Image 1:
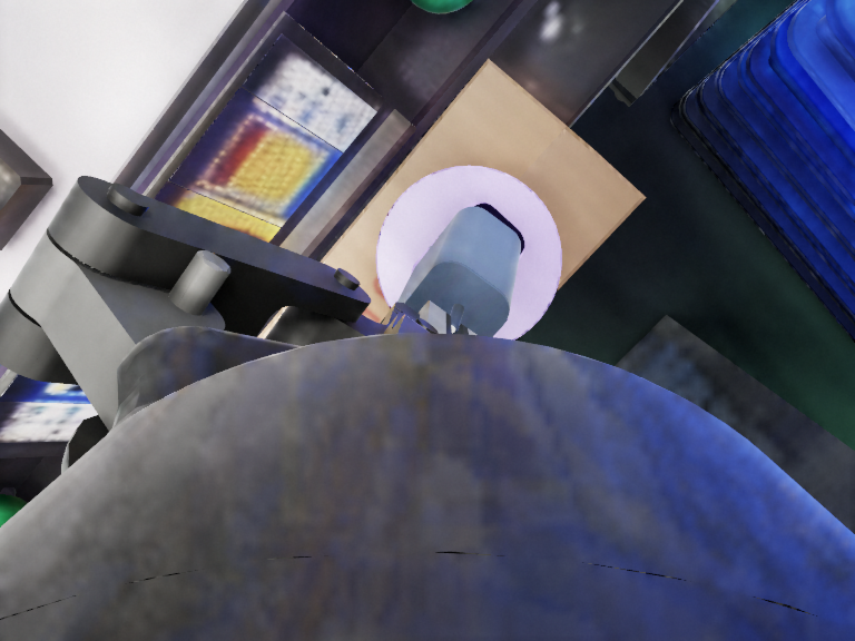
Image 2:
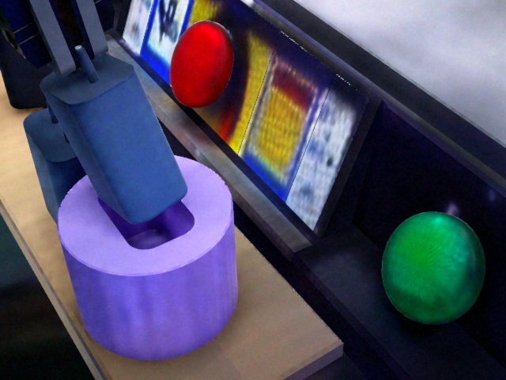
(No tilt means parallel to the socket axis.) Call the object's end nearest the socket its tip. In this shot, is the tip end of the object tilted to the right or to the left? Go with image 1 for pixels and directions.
It's tilted to the right.

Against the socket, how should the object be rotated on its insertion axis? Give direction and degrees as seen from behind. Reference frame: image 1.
Clockwise 4°

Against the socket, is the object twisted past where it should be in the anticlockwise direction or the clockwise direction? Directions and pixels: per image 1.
anticlockwise

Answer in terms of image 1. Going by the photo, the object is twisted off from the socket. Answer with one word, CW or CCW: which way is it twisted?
CCW

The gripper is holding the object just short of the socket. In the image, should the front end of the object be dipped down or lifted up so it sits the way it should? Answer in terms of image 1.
down
